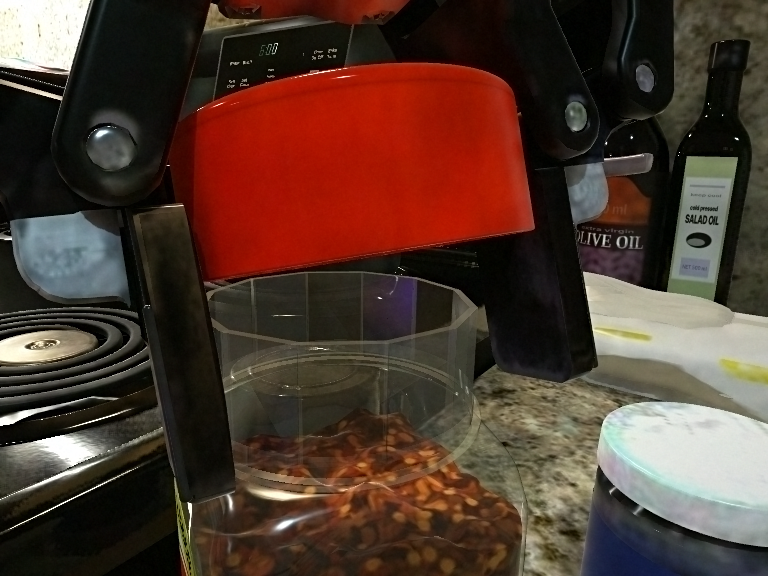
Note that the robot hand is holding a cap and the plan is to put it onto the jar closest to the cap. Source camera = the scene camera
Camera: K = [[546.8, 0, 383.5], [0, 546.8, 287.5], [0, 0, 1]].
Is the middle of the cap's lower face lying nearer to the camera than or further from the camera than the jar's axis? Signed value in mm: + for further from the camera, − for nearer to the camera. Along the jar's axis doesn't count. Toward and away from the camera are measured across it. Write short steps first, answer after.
Leading end at [363, 257], jar at [337, 299]
Gap along the axis ≈ 9.0 mm
Pushed straight on, it lands at [363, 308]
Its miss has a component of 9.3 px nearer to the camera
Scale that way ≈ 1.5 px/mm
Offset = 9.3 / 1.5 = 6.2 mm
Final answer: -6.2

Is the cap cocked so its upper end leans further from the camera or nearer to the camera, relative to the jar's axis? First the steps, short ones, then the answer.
If it were straight, the cap would be seen about 79° from end-on
It's seen about 90° from end-on
Its upper end leans 90 - 79 = 11° further from the camera, so its leading end points nearer to the camera
Final answer: further

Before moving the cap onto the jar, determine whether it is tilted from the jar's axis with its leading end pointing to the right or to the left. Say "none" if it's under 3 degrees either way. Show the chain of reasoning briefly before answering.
Leading end at [363, 257]
20 mm back along its center line: [344, 138]
If it were straight, that would be at [365, 133]
The difference has a component of 20.3 px to the left
At about 6.15 px/mm, that's 20.3 / 6.15 = 3.3 mm
Its upper end leans asin(3.3 / 20) = 9° that way, so its leading end points to the right
Final answer: right
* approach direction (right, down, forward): [-0.02, 0.97, 0.24]
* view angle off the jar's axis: 75 degrees
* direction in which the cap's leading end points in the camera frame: [0.16, 0.99, 0.05]
